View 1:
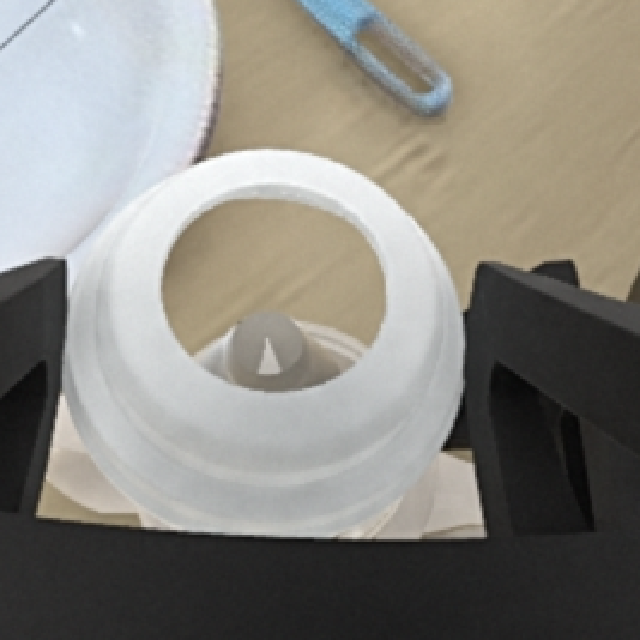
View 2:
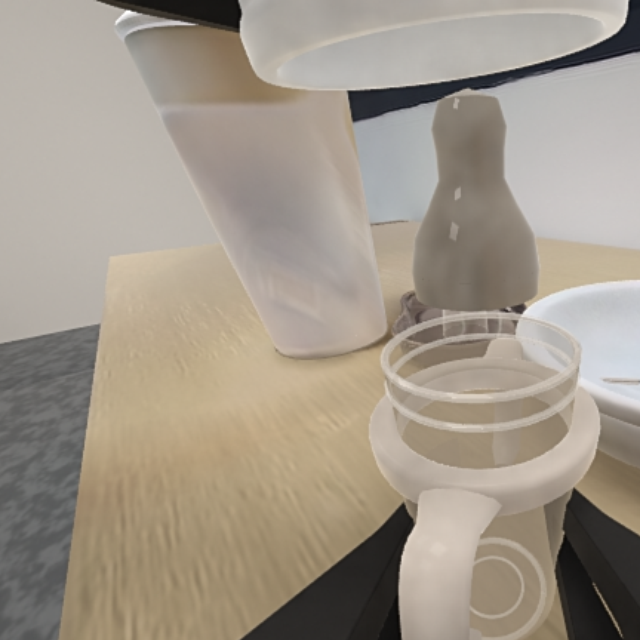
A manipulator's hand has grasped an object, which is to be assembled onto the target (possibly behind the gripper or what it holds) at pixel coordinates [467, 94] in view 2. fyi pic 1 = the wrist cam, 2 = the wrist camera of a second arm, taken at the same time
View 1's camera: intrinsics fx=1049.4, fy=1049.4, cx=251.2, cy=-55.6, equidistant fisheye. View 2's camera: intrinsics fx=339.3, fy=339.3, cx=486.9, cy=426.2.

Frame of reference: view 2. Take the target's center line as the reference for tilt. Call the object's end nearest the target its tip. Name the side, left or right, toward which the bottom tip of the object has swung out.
right

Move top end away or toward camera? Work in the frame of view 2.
away

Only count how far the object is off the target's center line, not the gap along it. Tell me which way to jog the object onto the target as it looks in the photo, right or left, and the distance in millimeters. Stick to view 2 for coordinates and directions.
Right, 3.6 millimeters

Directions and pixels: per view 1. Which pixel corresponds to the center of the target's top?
(268, 340)

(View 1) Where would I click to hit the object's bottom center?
(262, 353)

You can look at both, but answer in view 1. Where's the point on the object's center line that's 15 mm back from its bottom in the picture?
(270, 312)

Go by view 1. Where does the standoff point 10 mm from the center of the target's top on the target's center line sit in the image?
(267, 307)

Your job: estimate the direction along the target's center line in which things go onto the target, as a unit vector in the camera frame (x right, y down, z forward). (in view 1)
[0.02, 0.72, 0.70]

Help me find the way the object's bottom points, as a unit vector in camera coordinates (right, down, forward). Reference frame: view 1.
[-0.05, 0.66, 0.75]

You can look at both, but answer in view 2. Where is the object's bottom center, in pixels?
(441, 62)

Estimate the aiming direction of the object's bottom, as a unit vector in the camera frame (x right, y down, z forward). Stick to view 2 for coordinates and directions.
[0.11, 0.75, 0.66]

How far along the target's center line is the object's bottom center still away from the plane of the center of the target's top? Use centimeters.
0.37 cm

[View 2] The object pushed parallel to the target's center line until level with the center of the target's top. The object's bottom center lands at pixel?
(444, 96)

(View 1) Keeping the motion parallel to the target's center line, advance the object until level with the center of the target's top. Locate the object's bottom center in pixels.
(262, 364)
